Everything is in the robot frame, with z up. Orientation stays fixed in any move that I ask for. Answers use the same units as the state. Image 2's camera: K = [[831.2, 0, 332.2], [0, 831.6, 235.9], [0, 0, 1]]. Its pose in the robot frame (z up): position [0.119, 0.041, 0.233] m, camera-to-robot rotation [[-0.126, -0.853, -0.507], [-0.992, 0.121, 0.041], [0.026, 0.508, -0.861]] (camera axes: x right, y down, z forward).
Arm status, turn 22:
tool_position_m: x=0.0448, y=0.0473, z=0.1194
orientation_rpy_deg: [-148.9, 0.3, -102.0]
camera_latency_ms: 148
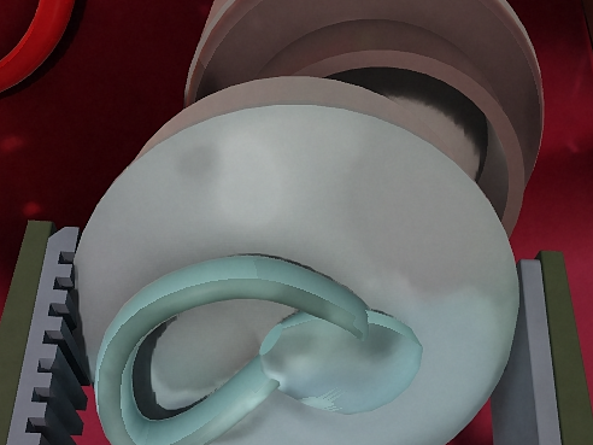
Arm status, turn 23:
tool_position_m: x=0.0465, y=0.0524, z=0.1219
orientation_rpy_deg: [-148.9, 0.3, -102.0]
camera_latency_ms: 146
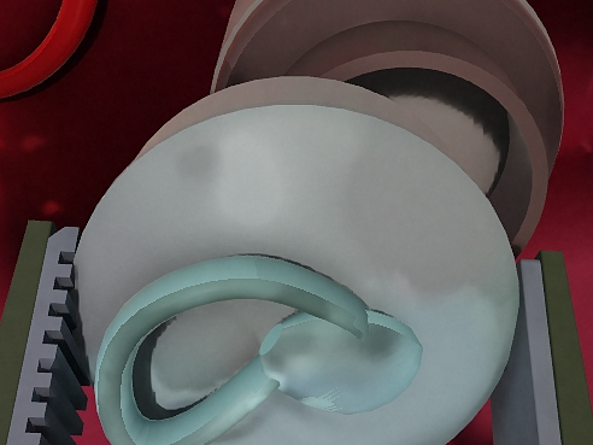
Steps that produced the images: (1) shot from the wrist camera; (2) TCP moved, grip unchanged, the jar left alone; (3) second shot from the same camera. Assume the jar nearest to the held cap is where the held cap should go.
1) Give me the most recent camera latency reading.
146 ms

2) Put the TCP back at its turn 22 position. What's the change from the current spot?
x=-0.0017, y=-0.0051, z=-0.0025
